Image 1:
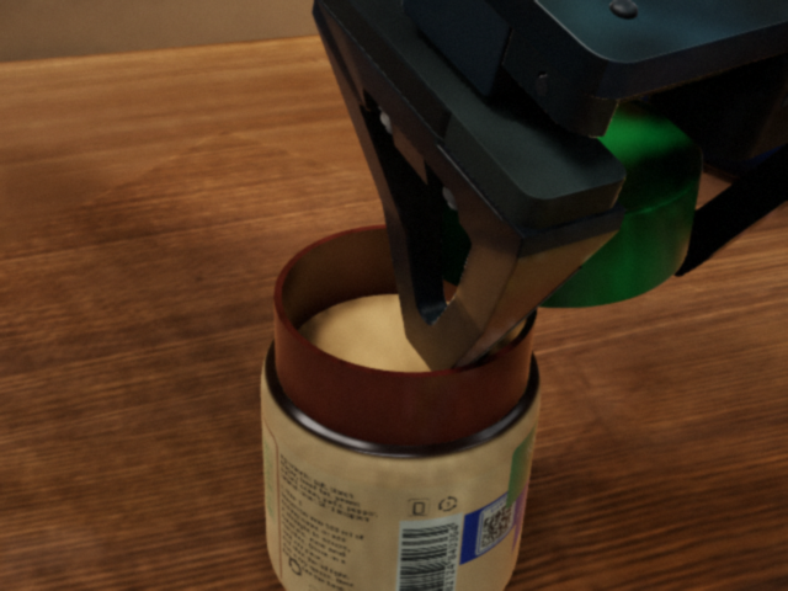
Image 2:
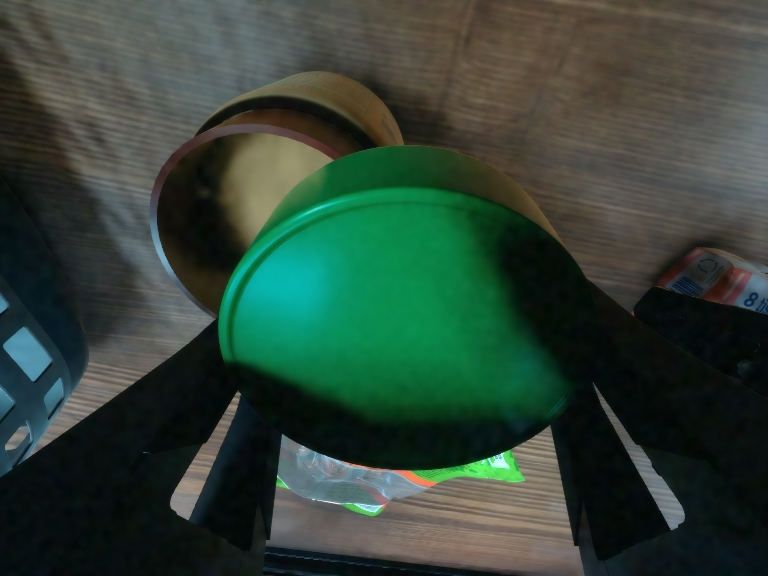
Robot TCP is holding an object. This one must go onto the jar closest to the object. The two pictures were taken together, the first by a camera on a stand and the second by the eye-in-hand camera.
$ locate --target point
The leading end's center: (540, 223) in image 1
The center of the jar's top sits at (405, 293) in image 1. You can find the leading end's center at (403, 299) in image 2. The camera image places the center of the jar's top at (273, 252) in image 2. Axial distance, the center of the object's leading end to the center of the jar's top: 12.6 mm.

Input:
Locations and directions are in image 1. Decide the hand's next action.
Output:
Move the object 28.7 mm left and 14.7 mm to the near side. Then slide it straight on.
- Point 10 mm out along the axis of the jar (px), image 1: (407, 255)
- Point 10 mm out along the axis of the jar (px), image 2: (261, 274)
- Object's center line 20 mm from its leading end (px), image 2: (403, 364)
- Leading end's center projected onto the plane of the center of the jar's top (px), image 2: (403, 269)
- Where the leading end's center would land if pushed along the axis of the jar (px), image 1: (534, 269)
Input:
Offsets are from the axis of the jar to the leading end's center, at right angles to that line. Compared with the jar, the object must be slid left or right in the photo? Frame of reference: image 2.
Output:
Left
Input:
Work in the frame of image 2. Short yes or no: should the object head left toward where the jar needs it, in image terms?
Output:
Yes
